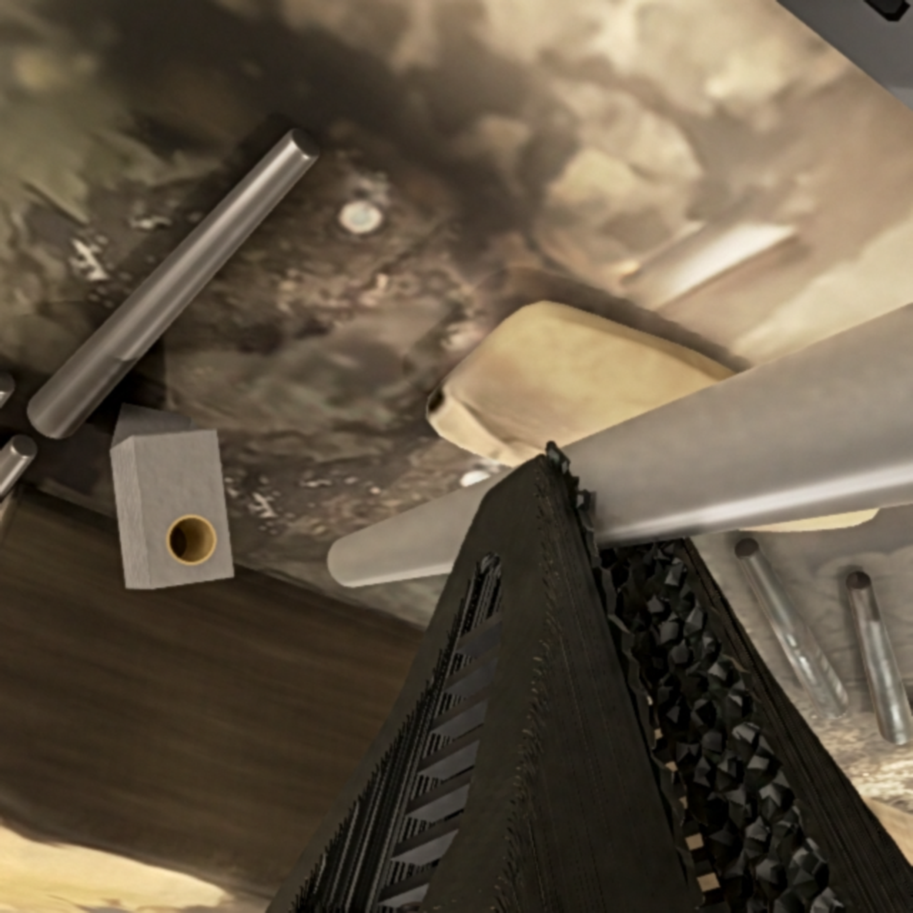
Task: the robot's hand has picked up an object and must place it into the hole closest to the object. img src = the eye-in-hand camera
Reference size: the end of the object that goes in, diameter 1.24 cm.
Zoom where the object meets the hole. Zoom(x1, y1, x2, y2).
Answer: zoom(70, 350, 480, 760)
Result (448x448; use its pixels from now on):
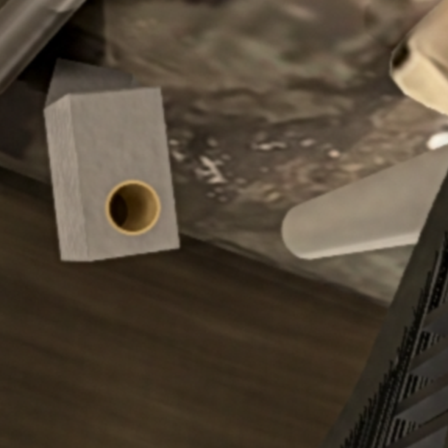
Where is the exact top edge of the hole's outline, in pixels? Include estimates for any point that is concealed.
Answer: (133, 183)
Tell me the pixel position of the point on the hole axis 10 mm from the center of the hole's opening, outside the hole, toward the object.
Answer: (141, 206)
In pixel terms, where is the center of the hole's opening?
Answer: (133, 207)
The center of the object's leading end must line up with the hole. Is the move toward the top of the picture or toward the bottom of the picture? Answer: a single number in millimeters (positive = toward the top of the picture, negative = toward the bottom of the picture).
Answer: 9.3
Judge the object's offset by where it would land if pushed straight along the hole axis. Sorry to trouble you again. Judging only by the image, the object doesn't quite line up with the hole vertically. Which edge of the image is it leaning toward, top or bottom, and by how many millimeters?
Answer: Bottom, 9.3 mm
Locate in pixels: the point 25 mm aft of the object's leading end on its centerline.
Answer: (360, 216)
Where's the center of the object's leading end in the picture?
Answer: (305, 231)
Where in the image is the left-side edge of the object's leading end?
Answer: (279, 231)
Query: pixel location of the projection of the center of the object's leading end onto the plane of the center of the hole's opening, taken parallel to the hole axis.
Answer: (128, 239)
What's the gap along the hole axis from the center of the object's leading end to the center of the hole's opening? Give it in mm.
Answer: Unclear from nearly end-on: about 128 to 165 mm. A look from the side would settle it.
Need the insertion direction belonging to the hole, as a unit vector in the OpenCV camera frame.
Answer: [-0.45, 0.10, 0.89]
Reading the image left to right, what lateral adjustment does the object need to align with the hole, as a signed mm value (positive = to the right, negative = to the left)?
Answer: +1.1 mm
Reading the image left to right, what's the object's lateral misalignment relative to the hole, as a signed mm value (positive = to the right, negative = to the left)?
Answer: -1.1 mm
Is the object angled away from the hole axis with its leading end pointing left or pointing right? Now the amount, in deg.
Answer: 1° left
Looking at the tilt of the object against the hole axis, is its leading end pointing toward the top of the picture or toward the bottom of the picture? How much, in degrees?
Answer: 5° down
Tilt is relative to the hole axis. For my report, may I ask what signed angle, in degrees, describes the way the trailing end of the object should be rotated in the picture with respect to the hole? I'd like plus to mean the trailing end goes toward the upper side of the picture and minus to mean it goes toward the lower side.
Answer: -5°
